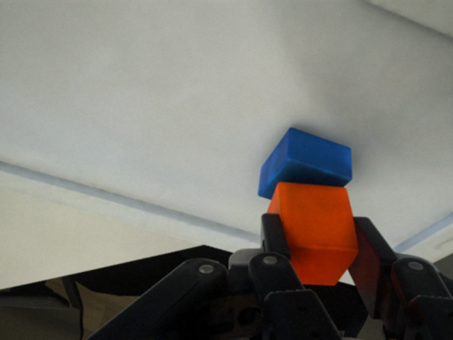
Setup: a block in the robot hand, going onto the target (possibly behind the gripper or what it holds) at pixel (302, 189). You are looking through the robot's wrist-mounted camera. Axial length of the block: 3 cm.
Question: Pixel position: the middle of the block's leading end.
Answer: (302, 204)

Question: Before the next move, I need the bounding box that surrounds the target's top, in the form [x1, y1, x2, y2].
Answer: [256, 158, 354, 214]

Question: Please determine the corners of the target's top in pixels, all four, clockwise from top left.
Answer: (287, 158), (354, 180), (315, 214), (256, 196)

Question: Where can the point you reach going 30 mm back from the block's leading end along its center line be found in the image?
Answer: (312, 268)

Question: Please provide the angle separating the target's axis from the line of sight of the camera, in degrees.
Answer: 56°

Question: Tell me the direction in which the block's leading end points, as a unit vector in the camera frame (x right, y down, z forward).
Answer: [-0.01, -0.76, 0.65]

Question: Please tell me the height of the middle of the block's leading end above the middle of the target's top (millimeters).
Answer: 6 mm

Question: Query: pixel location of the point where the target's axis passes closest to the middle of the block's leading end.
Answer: (302, 200)

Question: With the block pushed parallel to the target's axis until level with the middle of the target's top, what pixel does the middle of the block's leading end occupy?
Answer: (303, 193)

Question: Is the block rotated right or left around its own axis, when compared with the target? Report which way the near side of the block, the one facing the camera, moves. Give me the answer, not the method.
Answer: left

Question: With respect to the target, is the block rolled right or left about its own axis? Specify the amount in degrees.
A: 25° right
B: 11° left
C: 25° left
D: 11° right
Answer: B

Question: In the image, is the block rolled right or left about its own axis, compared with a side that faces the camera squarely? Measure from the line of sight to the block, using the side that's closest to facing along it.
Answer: right

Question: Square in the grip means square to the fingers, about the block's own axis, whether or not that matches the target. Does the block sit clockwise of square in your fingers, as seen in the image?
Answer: Yes

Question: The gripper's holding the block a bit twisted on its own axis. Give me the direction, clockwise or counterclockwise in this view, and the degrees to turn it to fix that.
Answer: Counterclockwise, 8°

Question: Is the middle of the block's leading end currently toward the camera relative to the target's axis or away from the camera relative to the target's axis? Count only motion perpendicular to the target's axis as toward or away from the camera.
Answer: away

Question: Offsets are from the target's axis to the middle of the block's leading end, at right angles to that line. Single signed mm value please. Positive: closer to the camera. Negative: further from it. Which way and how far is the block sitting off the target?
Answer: -3

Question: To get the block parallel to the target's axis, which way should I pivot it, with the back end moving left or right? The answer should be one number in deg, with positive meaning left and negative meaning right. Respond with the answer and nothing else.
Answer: 9

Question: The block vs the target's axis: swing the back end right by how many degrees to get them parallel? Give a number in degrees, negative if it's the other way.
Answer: -9

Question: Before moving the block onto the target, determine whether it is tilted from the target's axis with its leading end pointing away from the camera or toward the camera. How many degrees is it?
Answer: away, 4°
